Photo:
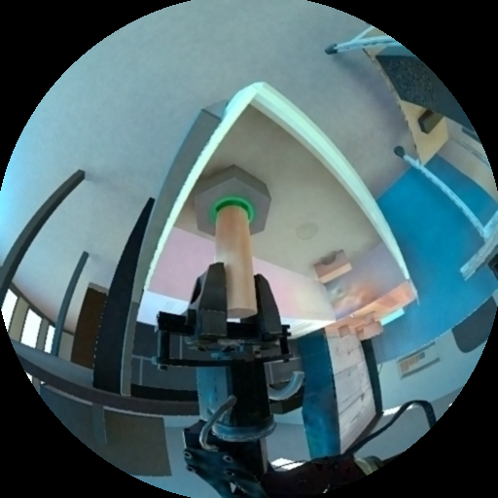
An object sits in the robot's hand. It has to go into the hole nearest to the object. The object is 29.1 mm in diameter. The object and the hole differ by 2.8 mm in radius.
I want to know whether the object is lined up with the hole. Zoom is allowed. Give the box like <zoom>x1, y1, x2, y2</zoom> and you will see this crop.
<zoom>140, 130, 340, 330</zoom>
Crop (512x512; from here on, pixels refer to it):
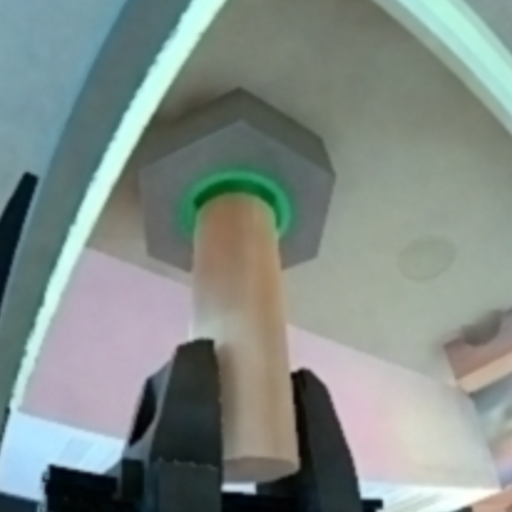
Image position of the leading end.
(235, 222)
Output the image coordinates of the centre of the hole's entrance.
(235, 217)
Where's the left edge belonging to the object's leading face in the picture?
(195, 224)
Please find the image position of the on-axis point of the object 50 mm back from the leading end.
(238, 342)
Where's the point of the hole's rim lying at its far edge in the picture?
(237, 252)
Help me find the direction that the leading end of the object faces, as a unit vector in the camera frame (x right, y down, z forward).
[-0.07, -0.82, 0.57]
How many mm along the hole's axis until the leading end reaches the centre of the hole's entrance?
3 mm
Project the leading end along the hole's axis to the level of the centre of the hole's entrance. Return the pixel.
(235, 217)
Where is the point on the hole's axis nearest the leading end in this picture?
(235, 223)
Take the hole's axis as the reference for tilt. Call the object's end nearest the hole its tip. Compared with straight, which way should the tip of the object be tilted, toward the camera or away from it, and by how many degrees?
Away from the camera, 6°
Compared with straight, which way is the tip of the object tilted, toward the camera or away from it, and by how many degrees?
Toward the camera, 6°
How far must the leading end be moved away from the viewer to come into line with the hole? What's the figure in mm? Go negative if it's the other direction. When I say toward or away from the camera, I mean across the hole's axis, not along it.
0
